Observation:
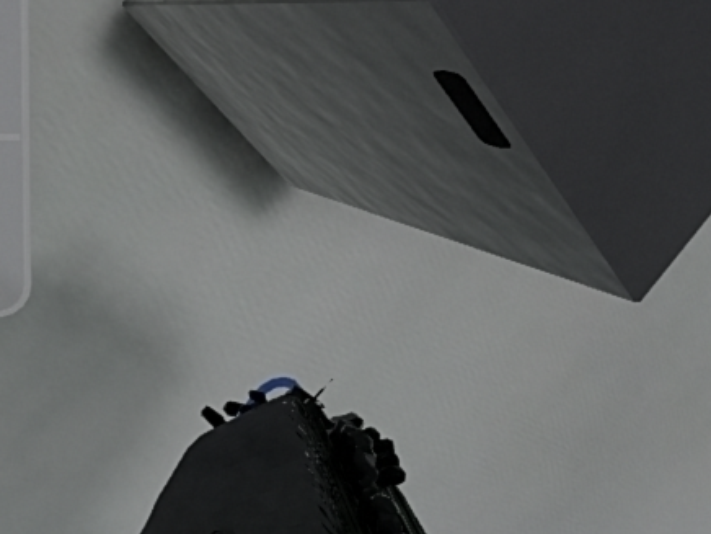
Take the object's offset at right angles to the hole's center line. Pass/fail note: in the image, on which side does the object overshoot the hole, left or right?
Right
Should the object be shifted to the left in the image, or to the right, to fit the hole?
It should be shifted to the left.
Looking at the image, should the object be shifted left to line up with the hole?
Yes
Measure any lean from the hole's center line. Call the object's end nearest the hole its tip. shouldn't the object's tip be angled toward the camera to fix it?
no
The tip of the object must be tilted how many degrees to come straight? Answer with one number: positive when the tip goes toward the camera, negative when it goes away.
-4°
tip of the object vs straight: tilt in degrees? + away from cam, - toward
-4°
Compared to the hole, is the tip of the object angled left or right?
Left.
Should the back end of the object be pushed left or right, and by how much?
Left, 4°
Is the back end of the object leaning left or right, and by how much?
Right, 4°
